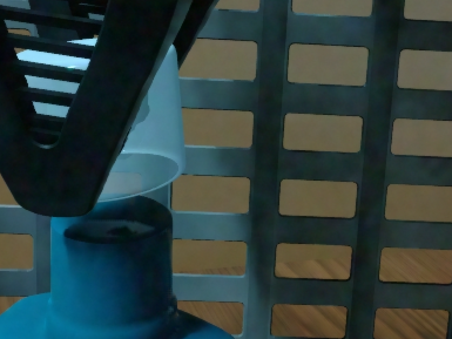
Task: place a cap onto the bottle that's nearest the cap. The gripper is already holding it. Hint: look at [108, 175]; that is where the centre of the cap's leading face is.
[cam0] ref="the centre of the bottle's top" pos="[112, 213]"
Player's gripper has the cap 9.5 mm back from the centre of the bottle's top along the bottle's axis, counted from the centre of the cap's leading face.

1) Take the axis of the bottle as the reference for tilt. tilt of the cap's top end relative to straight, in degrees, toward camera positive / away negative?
-2°
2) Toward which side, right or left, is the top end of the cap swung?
left
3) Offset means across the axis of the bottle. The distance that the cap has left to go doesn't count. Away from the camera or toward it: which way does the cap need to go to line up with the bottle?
away
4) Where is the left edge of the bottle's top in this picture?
[50, 215]
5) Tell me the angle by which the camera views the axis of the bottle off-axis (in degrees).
66°
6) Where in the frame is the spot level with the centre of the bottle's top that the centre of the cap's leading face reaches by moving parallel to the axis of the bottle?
[108, 216]
